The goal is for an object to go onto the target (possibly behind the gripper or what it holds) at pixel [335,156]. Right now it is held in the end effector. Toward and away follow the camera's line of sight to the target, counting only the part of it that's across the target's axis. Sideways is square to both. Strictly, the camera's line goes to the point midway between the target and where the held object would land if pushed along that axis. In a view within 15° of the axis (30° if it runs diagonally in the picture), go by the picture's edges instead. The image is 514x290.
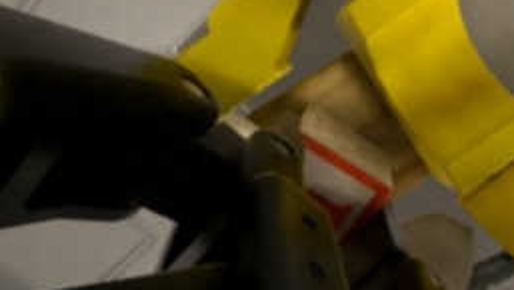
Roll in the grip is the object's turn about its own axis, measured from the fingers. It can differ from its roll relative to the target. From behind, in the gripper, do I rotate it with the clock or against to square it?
with
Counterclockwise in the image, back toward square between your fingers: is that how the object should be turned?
No
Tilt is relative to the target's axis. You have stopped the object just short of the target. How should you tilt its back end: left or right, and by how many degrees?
Left, 3.7°
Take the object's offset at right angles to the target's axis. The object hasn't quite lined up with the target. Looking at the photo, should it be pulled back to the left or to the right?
It should be pulled back to the right.
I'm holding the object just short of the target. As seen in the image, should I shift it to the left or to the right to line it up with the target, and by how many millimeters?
To the right, 2.3 mm
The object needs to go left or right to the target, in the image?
Right
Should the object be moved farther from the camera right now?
No
